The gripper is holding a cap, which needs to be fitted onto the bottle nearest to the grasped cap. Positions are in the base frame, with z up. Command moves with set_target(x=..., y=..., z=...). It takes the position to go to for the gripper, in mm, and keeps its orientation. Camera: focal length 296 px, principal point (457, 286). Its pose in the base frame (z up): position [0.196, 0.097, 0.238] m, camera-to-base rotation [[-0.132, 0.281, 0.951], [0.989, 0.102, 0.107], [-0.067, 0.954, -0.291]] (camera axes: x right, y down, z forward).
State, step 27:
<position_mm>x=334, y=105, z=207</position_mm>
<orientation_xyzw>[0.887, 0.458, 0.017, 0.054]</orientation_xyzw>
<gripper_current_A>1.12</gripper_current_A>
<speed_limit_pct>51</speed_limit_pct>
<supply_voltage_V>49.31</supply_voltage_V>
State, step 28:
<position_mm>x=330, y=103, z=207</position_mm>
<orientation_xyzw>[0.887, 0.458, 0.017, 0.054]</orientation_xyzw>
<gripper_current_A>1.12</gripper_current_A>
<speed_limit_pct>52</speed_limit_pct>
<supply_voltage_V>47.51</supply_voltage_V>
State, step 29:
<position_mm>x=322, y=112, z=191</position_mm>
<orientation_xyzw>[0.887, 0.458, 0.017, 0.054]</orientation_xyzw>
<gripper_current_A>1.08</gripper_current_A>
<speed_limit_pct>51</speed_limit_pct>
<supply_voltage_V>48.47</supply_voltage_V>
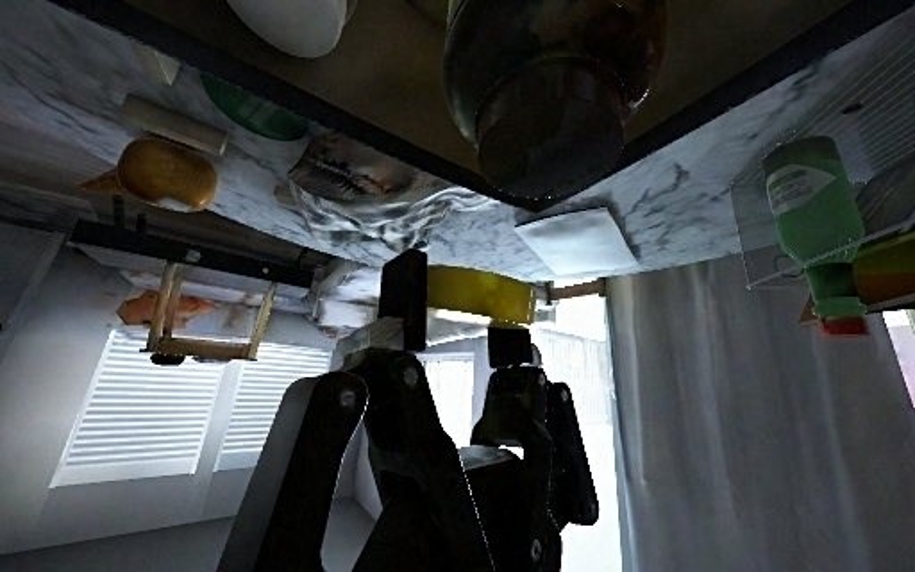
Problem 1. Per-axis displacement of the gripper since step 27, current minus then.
x=-12, y=7, z=-16
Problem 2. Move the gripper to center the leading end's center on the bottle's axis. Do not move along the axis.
set_target(x=287, y=132, z=191)
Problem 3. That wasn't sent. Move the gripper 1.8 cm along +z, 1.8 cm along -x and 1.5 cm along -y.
set_target(x=304, y=97, z=209)
